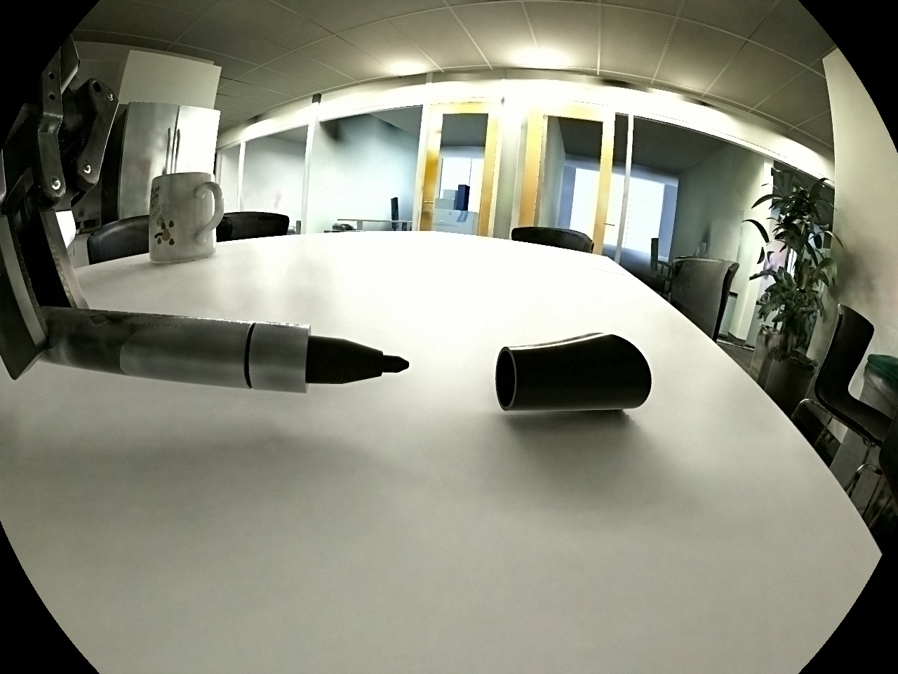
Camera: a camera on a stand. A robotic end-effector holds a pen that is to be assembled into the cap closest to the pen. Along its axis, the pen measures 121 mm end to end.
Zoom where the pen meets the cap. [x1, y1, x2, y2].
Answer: [270, 240, 550, 520]
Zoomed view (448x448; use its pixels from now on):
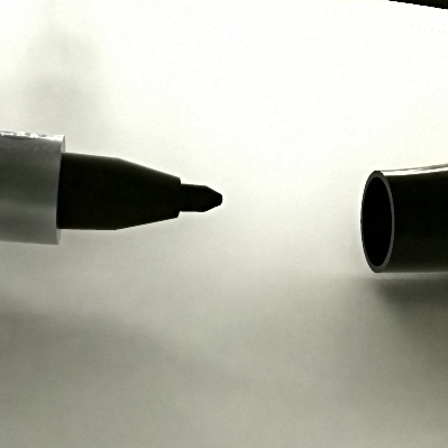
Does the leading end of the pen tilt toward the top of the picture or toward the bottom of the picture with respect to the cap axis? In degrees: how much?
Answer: Down, 1.7°
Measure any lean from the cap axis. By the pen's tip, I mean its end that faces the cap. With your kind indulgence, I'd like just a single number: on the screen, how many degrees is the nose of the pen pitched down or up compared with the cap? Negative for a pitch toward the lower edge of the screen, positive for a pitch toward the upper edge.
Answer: -1.7°
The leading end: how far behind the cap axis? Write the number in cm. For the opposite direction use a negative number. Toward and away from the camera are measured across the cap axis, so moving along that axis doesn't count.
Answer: 0.2
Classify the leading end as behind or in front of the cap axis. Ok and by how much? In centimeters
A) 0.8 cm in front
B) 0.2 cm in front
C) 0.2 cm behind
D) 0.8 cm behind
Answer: C
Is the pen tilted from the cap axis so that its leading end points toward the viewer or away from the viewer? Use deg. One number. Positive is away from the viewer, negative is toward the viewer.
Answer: 11.0
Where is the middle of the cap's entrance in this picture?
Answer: [376, 221]
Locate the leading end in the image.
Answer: [223, 199]
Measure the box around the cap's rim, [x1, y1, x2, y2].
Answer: [362, 176, 391, 266]
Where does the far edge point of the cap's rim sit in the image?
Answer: [362, 221]
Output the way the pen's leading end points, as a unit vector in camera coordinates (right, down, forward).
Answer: [0.94, 0.07, 0.34]
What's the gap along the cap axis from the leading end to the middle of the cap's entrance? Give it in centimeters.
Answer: 2.3 cm
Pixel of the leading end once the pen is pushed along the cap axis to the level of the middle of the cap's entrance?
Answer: [371, 200]
